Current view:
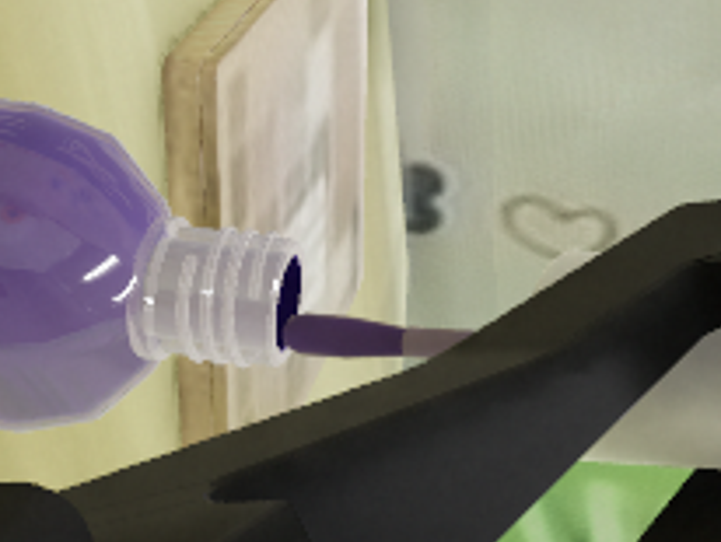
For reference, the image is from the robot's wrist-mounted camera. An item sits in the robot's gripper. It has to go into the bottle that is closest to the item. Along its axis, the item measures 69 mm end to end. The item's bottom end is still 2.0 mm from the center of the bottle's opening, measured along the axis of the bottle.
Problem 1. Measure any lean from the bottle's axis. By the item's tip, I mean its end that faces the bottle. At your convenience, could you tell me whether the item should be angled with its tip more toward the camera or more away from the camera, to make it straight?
Toward

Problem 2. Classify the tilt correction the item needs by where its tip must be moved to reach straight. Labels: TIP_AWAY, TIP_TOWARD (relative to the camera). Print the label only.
TIP_TOWARD

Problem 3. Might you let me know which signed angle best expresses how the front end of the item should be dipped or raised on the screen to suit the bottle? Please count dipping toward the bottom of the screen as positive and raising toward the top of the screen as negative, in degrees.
-3°

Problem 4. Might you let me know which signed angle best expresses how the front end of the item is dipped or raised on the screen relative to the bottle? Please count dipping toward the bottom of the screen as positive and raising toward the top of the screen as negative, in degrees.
+3°

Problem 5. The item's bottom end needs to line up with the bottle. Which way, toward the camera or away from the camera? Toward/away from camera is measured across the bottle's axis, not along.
Away

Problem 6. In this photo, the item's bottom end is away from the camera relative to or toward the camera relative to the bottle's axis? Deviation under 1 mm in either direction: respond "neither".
Toward
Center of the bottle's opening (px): (289, 303)
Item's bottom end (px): (291, 333)
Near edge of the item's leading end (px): (278, 332)
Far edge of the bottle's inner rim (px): (300, 305)
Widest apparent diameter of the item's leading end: 44 px
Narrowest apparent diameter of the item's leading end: 26 px
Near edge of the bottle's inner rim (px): (277, 301)
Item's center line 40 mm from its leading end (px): (704, 364)
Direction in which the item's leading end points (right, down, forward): [-0.91, -0.02, 0.41]
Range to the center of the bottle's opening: 15.5 cm
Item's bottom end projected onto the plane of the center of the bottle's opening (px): (270, 330)
